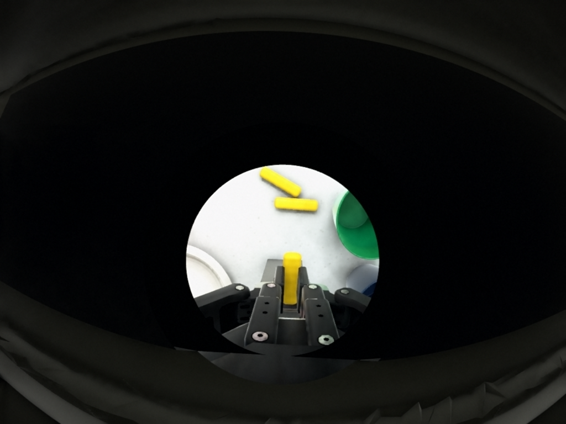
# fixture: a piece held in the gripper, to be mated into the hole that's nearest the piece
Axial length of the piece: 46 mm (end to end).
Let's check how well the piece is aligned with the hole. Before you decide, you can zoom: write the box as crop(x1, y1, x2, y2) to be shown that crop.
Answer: crop(240, 240, 340, 340)
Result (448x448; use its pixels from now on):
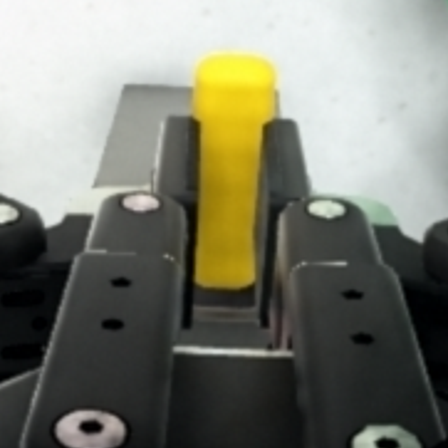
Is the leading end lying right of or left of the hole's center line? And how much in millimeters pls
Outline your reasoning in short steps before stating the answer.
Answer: Leading end at [221, 279], hole at [223, 292]
Gap along the axis ≈ 3.6 mm
Pushed straight in, it lands at [220, 296]
Its miss has a component of 3.0 px left
Scale that way ≈ 5.42 px/mm
Offset = 3.0 / 5.42 = 0.6 mm
Final answer: left, 0.6 mm
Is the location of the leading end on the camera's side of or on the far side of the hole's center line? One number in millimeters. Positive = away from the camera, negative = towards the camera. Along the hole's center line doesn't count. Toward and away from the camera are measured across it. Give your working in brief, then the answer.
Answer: Leading end at [221, 279], hole at [223, 292]
Gap along the axis ≈ 3.6 mm
Pushed straight in, it lands at [220, 296]
Its miss has a component of 4.2 px towards the camera
Scale that way ≈ 2.59 px/mm
Offset = 4.2 / 2.59 = 1.6 mm
Final answer: -1.6
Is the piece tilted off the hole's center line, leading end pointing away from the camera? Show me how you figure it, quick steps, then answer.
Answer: Leading end at [221, 279]
30 mm back along its center line: [231, 139]
If it were straight, that would be at [228, 129]
The difference has a component of 8.7 px towards the camera
At about 2.06 px/mm, that's 8.7 / 2.06 = 4.2 mm
Its back end leans asin(4.2 / 30) = 8° that way, so its leading end points away from the camera
Final answer: yes
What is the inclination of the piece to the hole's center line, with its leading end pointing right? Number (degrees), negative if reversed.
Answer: -1
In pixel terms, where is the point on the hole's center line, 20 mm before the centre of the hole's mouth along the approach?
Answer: [228, 196]
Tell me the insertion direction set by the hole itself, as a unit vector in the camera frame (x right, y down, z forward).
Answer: [-0.04, 0.99, 0.13]
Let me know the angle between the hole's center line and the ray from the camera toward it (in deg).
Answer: 61°
